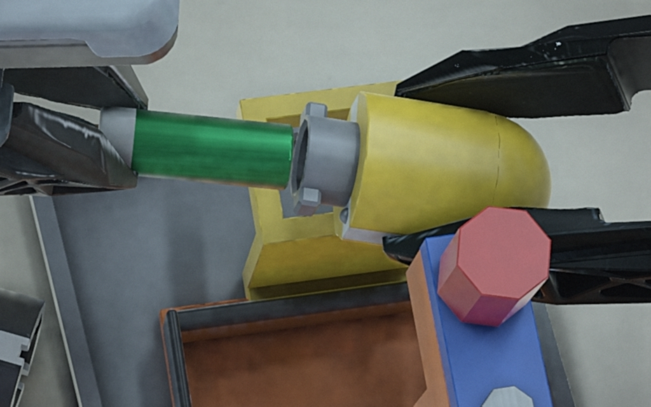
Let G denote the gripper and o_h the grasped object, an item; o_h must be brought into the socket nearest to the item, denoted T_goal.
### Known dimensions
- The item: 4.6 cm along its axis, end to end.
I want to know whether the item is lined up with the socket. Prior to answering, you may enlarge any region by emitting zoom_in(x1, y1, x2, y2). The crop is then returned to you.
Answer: zoom_in(60, 0, 350, 290)
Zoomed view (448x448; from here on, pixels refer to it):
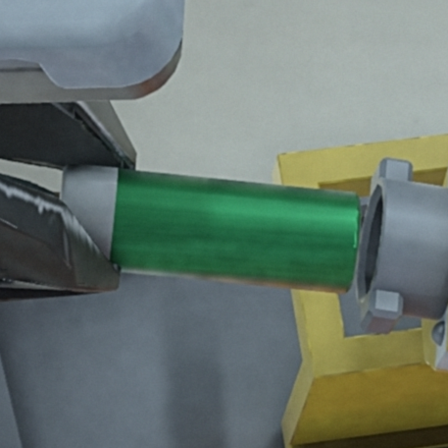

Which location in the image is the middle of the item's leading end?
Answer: (355, 243)

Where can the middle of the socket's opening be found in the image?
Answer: (370, 242)

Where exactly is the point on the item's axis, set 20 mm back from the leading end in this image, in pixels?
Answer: (221, 230)

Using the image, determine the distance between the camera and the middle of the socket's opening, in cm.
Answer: 53.2 cm

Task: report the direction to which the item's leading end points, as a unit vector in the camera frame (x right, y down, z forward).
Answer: [0.99, 0.10, 0.10]

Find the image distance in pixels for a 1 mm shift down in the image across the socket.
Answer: 6.7

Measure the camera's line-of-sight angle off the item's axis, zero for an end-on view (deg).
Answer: 85

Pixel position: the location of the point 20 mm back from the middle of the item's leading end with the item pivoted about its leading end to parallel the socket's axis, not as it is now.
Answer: (222, 223)

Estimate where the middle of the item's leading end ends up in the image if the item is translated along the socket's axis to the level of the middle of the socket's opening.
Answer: (375, 246)

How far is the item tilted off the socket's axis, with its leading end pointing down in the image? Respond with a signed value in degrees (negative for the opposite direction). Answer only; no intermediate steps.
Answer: -3

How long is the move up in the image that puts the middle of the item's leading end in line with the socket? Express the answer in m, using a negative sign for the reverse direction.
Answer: 0.001

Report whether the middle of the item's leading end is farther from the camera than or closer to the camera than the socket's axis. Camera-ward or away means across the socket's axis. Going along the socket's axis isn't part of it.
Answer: closer

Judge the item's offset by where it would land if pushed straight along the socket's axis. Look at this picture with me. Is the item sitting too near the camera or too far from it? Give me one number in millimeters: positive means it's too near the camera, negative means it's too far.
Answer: +5 mm

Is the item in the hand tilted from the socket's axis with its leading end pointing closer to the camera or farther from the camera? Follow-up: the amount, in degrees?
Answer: 4° closer

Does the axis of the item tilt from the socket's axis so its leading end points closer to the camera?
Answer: yes
